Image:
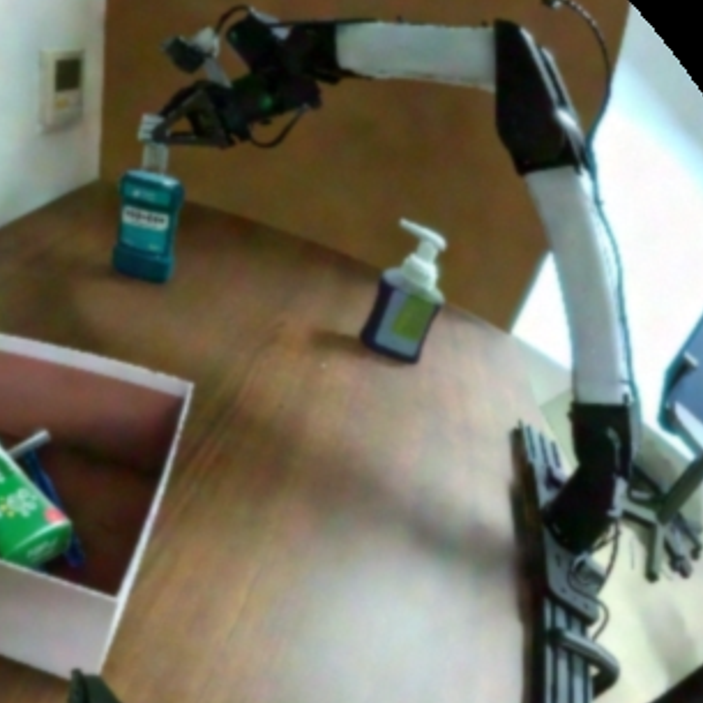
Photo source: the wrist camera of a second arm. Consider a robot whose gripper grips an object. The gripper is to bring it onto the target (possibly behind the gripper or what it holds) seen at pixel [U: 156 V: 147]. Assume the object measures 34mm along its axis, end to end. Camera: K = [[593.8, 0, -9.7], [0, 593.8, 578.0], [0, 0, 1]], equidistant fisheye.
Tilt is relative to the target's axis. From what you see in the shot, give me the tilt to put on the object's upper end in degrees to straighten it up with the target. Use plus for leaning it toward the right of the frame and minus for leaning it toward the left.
-7°
